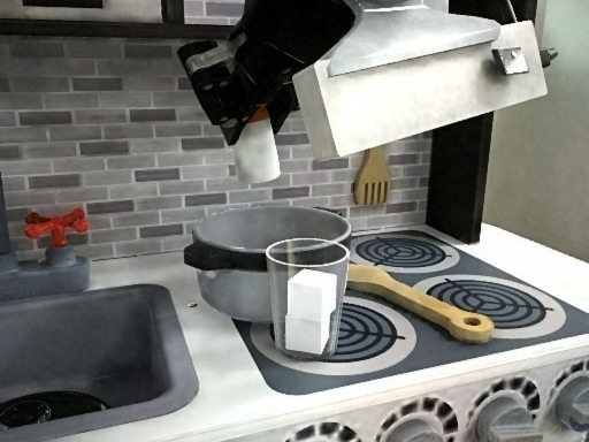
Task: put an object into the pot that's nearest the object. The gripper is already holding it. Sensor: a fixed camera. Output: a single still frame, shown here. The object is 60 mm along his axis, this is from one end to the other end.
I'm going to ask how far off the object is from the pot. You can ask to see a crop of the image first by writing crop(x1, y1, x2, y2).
crop(180, 60, 470, 350)
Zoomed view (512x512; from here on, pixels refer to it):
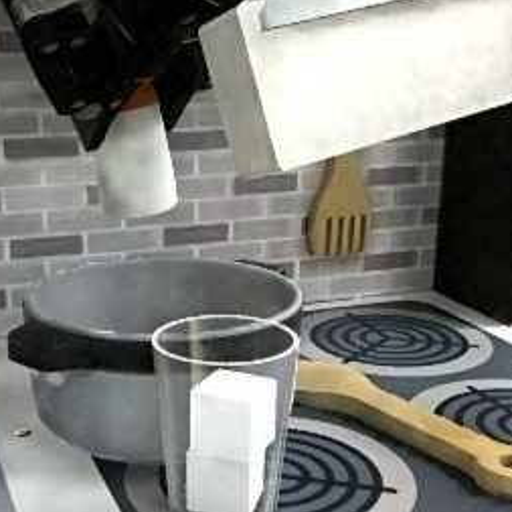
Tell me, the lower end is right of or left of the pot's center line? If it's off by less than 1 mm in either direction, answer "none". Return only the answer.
left
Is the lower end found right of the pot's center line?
no
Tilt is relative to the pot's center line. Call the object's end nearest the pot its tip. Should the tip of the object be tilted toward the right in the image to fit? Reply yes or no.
no
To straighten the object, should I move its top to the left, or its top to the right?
Top to the right
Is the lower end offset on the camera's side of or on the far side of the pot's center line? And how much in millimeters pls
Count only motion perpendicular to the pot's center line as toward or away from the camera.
Hard to tell from this view: somewhere between 0.0 mm and 14.0 mm to the far side. I'd look again from closer, or from another side.
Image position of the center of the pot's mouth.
x=163, y=290
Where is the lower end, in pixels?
x=139, y=208
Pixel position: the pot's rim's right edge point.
x=293, y=288
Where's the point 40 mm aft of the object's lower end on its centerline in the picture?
x=126, y=118
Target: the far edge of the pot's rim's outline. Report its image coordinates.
x=161, y=257
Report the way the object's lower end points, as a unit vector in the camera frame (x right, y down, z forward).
[0.12, 0.93, 0.35]
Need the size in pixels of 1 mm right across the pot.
2.2
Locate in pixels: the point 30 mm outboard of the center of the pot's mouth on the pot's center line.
x=162, y=225
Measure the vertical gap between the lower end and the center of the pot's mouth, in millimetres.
36.5 mm
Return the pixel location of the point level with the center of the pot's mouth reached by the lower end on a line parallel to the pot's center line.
x=141, y=287
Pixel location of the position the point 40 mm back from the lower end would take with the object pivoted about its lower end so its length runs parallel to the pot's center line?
x=138, y=116
